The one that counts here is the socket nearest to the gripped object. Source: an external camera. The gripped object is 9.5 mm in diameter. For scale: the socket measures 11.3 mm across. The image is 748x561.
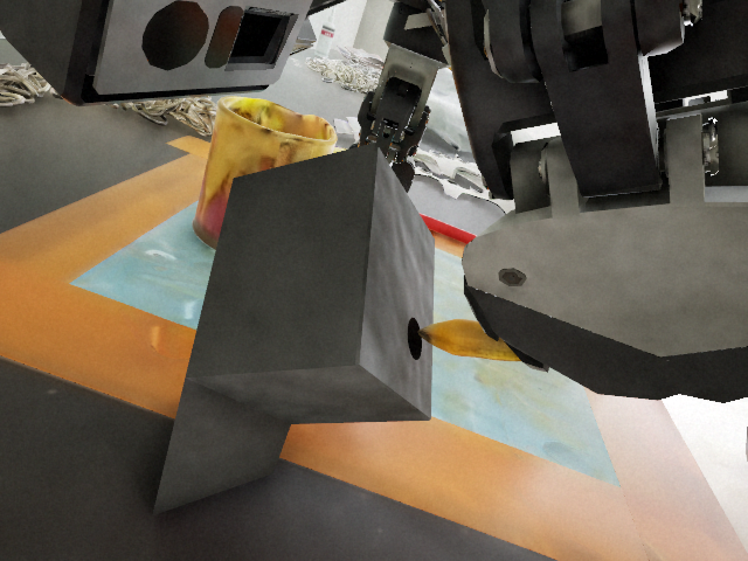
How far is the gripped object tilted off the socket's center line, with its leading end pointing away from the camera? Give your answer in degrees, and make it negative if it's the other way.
7

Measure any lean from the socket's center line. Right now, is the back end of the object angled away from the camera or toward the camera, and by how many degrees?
Toward the camera, 7 degrees

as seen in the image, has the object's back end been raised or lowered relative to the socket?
it's been lowered.

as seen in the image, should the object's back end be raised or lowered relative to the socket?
it should be raised.

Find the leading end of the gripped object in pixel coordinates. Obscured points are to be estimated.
(417, 332)

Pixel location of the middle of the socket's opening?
(414, 338)

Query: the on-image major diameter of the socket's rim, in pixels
43

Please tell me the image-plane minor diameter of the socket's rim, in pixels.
14

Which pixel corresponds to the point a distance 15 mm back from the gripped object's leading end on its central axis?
(470, 339)

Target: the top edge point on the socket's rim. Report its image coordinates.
(412, 317)

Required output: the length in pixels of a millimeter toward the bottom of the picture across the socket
3.8

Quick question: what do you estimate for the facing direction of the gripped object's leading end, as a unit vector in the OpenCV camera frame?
[-0.86, -0.07, 0.50]

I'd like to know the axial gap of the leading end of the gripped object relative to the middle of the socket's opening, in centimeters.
0.08

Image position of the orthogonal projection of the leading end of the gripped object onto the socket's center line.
(417, 338)

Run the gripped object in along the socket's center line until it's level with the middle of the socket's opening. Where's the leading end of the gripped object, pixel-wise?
(414, 332)
